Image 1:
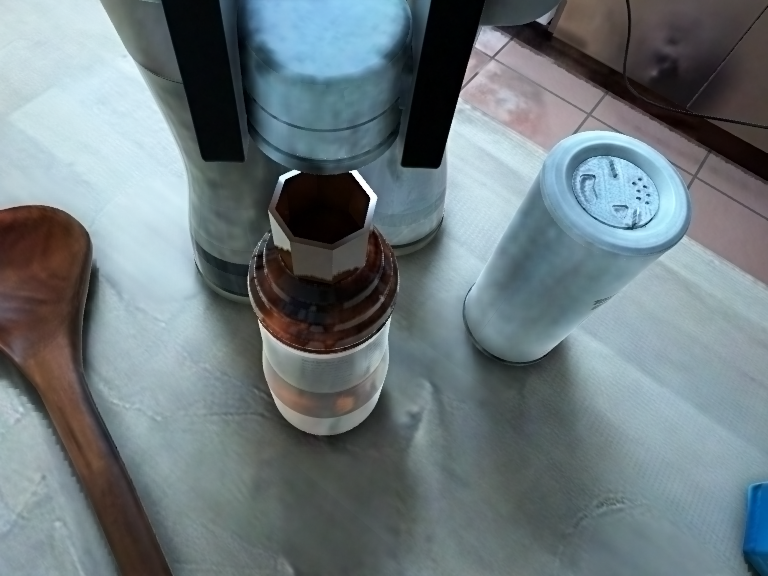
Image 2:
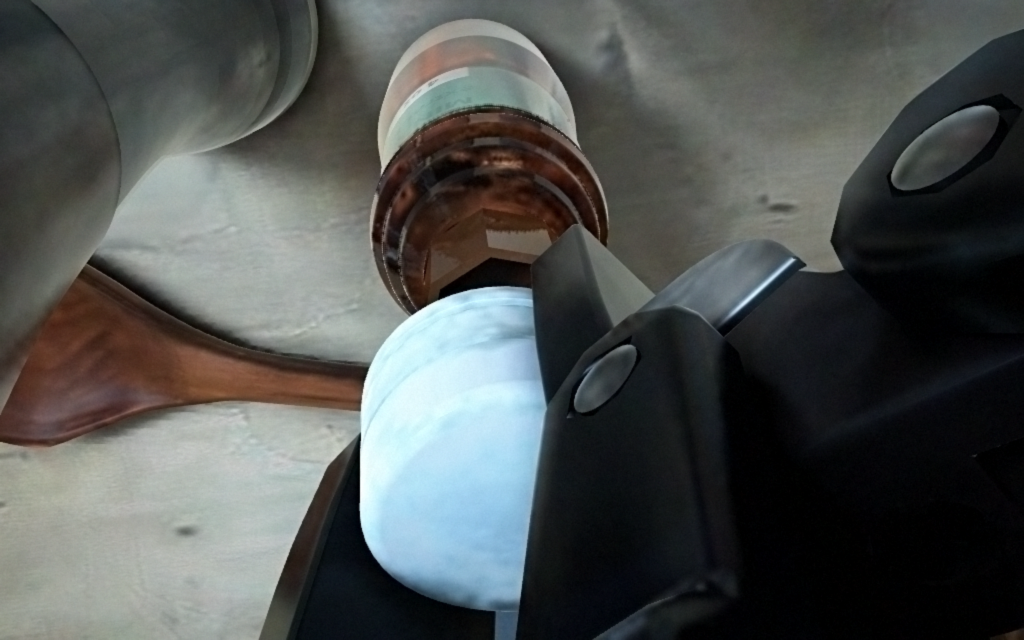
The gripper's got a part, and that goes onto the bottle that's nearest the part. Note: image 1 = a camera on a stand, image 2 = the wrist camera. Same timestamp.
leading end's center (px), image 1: (324,110)
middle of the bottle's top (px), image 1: (323,203)
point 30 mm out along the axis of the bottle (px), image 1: (322,101)
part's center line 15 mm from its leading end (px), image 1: (325,43)
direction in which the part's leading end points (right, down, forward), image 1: [-0.11, 0.40, 0.91]
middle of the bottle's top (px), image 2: (505,327)
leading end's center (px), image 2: (496,401)
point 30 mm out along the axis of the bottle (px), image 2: (525,454)
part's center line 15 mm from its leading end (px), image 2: (513,487)
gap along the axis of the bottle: 24 mm
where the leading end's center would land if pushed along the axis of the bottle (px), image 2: (485,308)
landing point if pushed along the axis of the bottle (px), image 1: (325,188)
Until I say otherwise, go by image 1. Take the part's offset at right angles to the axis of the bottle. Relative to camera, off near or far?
Far
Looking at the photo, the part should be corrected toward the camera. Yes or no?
Yes
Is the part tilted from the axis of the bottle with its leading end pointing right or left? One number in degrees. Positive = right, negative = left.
-1
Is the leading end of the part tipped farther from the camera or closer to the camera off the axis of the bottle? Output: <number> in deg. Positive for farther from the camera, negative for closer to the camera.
2
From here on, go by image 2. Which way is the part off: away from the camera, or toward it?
toward
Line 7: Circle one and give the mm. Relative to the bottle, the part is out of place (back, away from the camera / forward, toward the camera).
Forward, toward the camera, 3 mm
